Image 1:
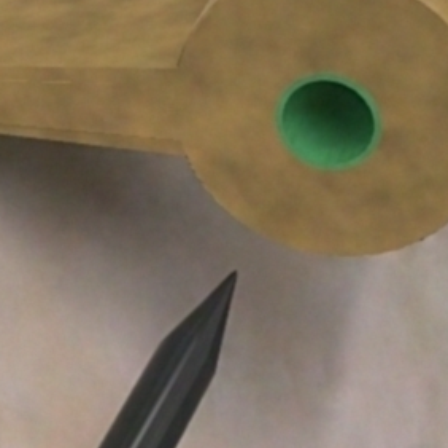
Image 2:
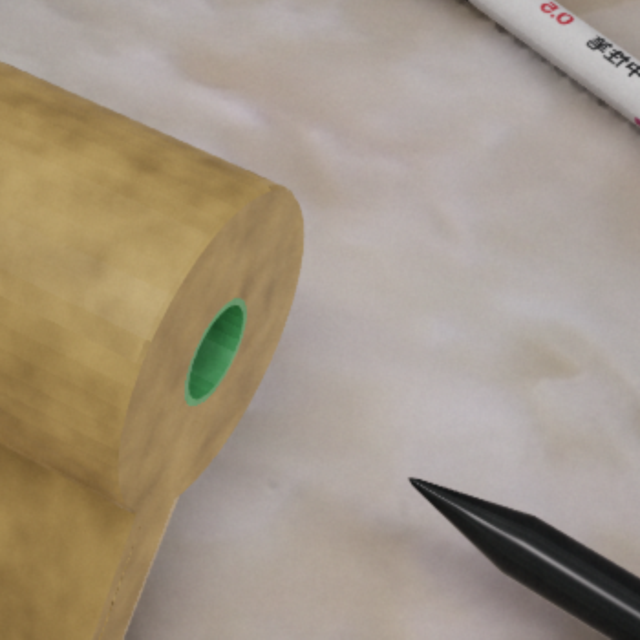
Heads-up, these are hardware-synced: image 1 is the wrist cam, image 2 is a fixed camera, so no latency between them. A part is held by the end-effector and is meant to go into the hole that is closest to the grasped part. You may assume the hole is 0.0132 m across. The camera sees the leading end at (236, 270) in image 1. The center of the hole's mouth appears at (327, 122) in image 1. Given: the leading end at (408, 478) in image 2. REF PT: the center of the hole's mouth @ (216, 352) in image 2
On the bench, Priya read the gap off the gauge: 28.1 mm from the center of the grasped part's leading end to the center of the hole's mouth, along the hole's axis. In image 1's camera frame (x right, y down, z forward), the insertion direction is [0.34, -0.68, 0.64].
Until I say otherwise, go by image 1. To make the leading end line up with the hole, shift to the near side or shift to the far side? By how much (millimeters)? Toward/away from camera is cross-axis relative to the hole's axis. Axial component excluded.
Near side, 7.7 mm

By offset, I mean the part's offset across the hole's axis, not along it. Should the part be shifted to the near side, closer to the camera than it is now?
Yes

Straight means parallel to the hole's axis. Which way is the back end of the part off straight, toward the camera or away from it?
Away from the camera, by 15°.

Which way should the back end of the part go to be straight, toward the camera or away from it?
Toward the camera, by 15°.

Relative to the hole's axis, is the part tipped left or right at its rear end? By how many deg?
Left, 3 degrees

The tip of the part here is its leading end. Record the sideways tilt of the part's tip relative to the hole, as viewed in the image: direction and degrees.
Right, 3°

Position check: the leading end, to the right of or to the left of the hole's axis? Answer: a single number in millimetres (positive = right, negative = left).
-2.9
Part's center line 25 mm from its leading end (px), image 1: (156, 413)
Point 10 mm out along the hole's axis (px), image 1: (310, 161)
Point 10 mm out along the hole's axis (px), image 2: (283, 384)
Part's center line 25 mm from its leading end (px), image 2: (580, 582)
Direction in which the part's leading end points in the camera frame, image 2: [-0.86, -0.51, 0.10]
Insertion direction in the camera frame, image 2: [-0.86, -0.38, 0.34]
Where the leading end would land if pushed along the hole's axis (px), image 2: (220, 385)
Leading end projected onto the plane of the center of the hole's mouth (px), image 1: (290, 156)
